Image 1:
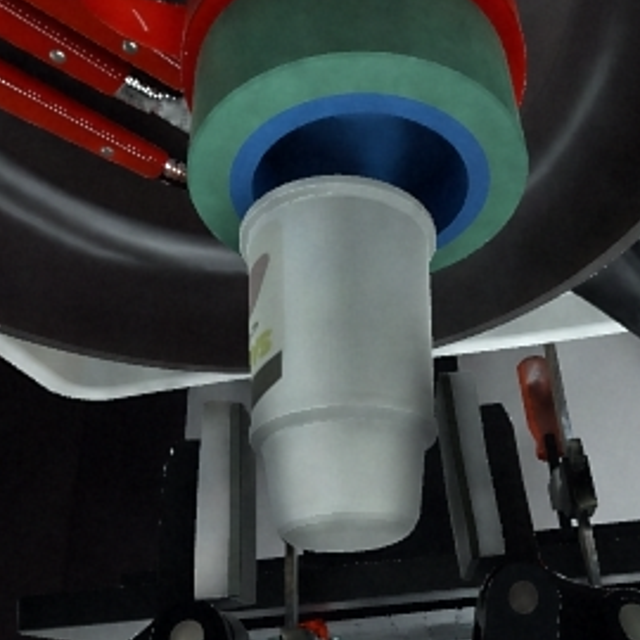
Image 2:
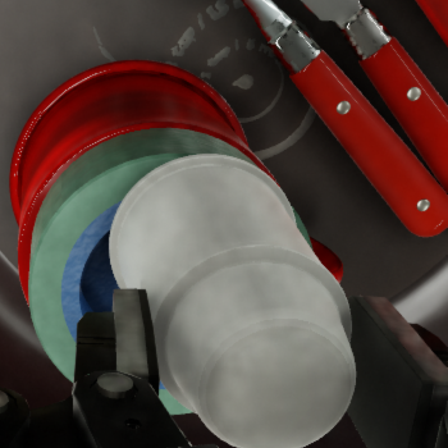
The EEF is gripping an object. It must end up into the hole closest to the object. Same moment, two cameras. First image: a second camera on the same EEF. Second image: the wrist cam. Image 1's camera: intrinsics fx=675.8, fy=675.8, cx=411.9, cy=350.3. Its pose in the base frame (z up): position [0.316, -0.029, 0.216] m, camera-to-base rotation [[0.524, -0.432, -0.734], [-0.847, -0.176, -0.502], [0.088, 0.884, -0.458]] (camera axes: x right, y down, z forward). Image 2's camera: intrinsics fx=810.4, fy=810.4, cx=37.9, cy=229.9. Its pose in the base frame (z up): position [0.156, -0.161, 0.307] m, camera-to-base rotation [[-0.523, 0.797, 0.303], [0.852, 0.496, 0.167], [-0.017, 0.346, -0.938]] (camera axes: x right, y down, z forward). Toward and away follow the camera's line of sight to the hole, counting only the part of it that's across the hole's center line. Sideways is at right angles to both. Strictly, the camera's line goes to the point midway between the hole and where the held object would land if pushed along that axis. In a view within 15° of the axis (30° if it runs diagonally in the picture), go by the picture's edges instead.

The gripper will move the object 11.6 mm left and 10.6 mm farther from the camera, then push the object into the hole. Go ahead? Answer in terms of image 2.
Yes. It's already straight, so go ahead.
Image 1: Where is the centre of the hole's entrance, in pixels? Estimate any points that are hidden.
(361,195)
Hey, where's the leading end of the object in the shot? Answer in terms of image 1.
(339,240)
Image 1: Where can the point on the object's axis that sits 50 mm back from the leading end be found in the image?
(345,436)
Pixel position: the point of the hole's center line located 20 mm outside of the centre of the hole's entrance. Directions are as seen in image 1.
(367,270)
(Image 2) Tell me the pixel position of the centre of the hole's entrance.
(171,293)
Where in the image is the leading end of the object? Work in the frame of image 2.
(201,243)
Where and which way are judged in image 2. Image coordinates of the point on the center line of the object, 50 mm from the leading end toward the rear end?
(249,336)
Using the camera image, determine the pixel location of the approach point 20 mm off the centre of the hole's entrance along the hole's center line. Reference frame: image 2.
(183,328)
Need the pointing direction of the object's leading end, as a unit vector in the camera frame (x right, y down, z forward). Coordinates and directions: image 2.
[0.00, -0.35, 0.94]
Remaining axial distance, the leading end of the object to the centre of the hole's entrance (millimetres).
1.1 mm
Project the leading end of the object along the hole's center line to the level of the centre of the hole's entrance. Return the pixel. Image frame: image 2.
(200,241)
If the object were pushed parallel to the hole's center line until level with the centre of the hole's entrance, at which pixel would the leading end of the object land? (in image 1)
(339,236)
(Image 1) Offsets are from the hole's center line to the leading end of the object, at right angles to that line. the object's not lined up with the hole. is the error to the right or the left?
to the left
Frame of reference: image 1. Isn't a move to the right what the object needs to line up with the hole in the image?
Yes
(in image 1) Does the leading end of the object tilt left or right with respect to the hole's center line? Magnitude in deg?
right, 0.8 degrees
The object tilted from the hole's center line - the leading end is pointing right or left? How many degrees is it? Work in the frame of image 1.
right, 0.8 degrees
